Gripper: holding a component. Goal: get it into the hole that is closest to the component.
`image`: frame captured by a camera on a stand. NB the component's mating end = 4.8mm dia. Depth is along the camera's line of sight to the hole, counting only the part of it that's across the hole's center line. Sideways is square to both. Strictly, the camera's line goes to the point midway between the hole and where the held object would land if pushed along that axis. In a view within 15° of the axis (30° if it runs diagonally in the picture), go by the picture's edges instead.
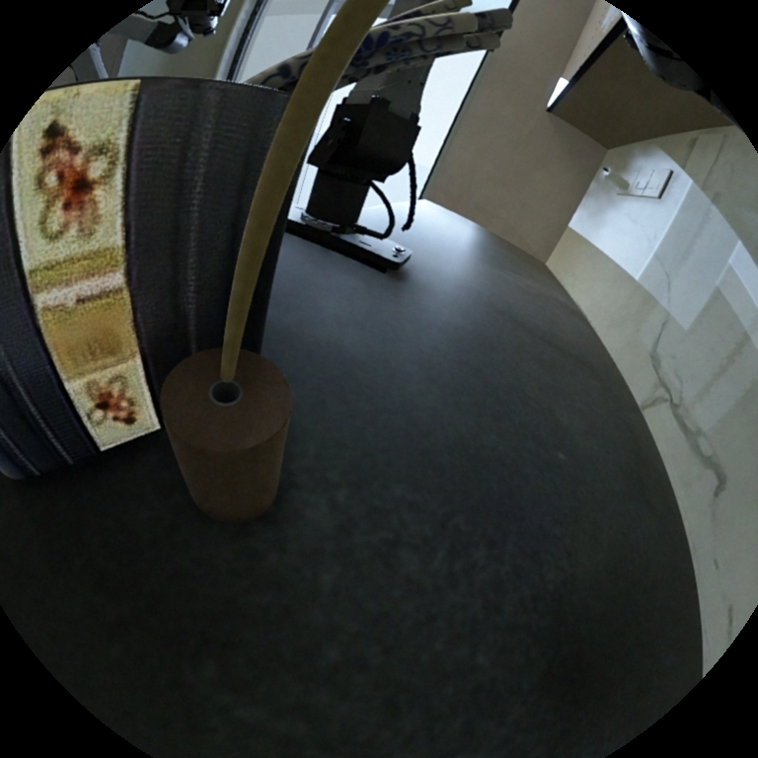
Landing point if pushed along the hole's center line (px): (227, 386)
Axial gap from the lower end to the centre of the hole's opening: 3.1 mm
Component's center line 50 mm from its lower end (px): (274, 180)

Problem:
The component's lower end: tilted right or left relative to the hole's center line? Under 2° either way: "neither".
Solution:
Left

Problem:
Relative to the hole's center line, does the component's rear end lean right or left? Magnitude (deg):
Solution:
Right, 6.2°
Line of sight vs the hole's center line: 41.7°
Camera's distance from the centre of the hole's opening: 8.4 cm
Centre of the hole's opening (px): (225, 392)

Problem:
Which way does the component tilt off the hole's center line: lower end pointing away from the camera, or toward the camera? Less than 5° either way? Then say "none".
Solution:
none
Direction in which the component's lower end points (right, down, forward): [-0.42, 0.71, 0.57]
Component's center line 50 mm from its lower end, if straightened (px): (246, 176)
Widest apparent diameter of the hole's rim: 28 px
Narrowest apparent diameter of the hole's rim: 22 px

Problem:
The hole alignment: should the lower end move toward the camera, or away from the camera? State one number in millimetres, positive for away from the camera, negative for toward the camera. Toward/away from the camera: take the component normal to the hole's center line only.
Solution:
-2.0

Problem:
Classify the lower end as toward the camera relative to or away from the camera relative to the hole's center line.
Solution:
Away
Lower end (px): (226, 378)
